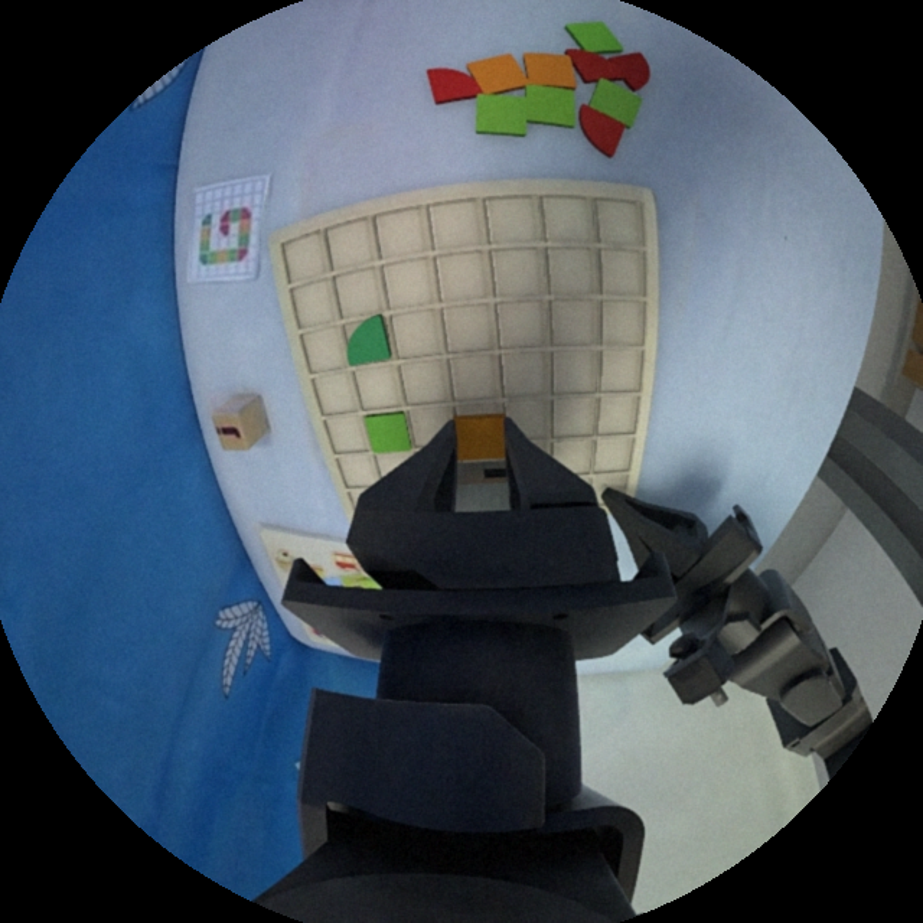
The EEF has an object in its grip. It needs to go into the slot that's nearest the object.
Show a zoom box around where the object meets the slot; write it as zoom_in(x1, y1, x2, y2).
zoom_in(400, 360, 560, 520)
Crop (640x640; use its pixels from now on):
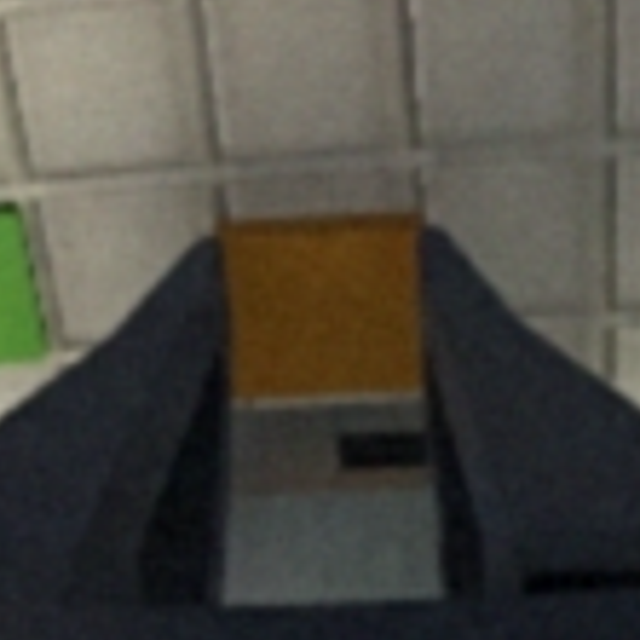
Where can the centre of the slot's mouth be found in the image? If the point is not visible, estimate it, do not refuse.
(438, 447)
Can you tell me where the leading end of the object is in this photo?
(332, 384)
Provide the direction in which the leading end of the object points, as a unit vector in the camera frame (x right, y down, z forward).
[0.11, 0.72, 0.69]
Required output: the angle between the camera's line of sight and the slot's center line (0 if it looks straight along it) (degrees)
43
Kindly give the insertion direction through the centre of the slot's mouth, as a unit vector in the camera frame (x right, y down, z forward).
[0.12, 0.71, 0.69]
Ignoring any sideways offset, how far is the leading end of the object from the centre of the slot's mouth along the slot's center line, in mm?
8.2 mm
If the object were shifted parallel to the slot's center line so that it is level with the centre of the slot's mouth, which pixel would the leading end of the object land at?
(337, 427)
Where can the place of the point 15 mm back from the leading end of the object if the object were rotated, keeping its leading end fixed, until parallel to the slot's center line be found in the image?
(323, 297)
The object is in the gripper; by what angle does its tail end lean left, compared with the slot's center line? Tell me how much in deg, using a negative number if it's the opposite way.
-1
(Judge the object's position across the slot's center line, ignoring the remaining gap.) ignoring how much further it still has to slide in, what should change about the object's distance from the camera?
make it closer
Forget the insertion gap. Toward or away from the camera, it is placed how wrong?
Too far away from the camera
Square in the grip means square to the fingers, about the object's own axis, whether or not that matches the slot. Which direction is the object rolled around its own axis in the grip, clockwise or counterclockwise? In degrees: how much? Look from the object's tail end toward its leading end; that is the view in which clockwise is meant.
0 deg
